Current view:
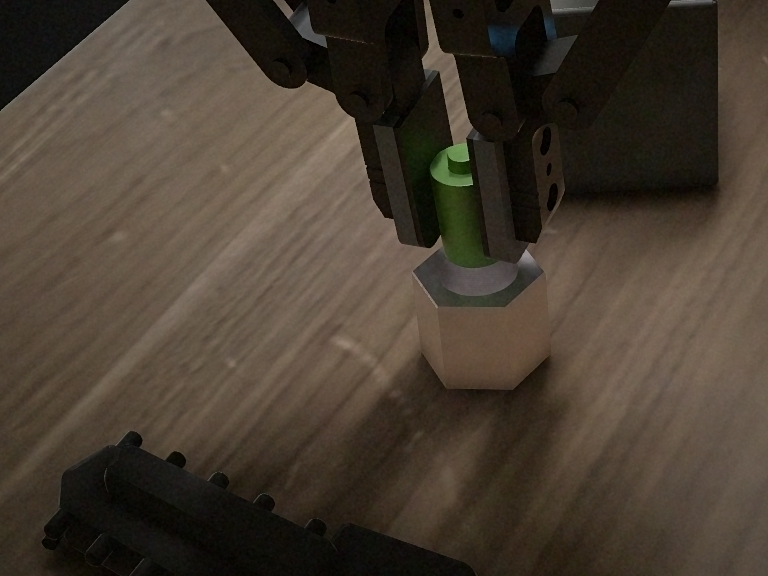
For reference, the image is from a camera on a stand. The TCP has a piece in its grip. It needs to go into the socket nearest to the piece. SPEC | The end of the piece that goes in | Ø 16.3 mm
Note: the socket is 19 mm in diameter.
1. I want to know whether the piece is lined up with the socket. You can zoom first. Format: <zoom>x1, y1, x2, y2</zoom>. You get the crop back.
<zoom>360, 130, 570, 340</zoom>
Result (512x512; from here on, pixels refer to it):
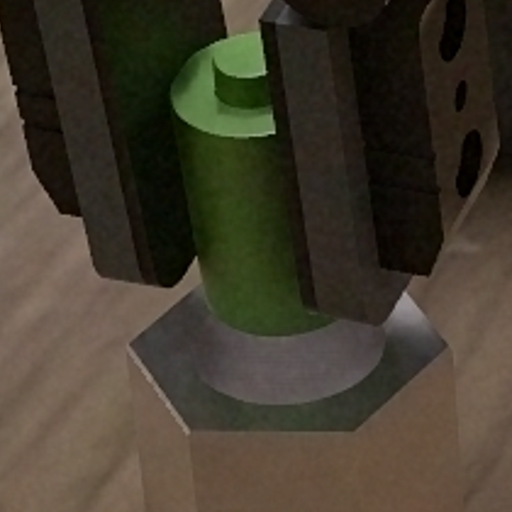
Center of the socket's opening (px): (287, 344)
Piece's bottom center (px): (286, 284)
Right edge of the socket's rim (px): (385, 335)
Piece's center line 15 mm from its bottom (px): (267, 163)
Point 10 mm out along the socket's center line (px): (279, 261)
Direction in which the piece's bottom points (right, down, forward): [0.15, 0.75, 0.64]
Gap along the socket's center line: 4 mm
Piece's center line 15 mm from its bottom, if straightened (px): (274, 157)
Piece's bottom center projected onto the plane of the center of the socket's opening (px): (289, 316)
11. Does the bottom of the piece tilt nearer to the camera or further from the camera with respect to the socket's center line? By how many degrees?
3° further
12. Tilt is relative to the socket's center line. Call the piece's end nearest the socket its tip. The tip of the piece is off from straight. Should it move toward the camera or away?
toward
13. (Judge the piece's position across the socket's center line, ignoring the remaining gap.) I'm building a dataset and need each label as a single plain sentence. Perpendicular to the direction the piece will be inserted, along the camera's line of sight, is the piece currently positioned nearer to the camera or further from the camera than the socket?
It is positioned further from the camera.
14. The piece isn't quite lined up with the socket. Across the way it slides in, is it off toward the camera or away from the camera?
away
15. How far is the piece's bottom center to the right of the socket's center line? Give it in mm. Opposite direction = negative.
0
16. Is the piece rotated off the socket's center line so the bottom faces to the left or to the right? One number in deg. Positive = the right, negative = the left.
3
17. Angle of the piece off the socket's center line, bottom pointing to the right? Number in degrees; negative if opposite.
3
